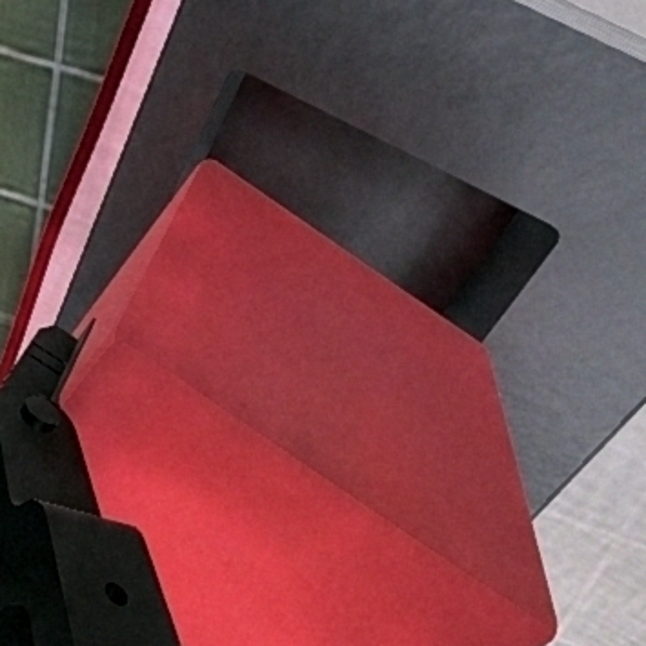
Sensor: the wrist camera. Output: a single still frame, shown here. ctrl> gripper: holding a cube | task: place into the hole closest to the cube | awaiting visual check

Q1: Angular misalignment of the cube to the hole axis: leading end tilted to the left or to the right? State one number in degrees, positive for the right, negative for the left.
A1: -5
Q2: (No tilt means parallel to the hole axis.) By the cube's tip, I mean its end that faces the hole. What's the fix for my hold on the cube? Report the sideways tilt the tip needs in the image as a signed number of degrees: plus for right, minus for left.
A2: 5°
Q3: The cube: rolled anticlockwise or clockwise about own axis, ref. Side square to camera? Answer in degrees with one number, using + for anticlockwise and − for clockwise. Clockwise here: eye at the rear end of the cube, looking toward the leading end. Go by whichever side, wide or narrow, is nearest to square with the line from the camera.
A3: -25
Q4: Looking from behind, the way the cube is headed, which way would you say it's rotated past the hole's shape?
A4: Clockwise.
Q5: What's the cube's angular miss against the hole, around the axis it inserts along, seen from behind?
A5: 11 degrees clockwise
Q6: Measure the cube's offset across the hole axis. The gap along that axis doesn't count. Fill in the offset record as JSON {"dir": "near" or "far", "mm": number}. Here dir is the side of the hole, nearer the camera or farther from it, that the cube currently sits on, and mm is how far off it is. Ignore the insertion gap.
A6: {"dir": "far", "mm": 13.9}
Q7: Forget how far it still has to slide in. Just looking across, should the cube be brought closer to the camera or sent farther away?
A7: closer
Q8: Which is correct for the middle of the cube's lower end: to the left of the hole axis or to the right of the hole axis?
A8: left
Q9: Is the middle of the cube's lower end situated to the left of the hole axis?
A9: yes
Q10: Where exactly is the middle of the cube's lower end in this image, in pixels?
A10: (253, 356)
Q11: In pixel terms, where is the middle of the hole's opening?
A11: (315, 280)
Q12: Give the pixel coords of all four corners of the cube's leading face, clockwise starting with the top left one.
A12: (206, 150), (490, 346), (292, 524), (50, 365)
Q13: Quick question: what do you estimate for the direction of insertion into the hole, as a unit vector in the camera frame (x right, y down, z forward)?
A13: [0.29, -0.39, 0.87]
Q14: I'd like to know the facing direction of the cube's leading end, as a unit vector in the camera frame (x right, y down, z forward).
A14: [0.20, -0.40, 0.90]
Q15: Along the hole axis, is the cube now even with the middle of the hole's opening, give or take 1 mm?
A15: no
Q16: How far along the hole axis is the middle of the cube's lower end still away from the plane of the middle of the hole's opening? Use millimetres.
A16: 17.4 mm
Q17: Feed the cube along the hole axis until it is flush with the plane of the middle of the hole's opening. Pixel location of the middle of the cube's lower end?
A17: (269, 315)
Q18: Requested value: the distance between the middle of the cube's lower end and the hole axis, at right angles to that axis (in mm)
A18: 15.7
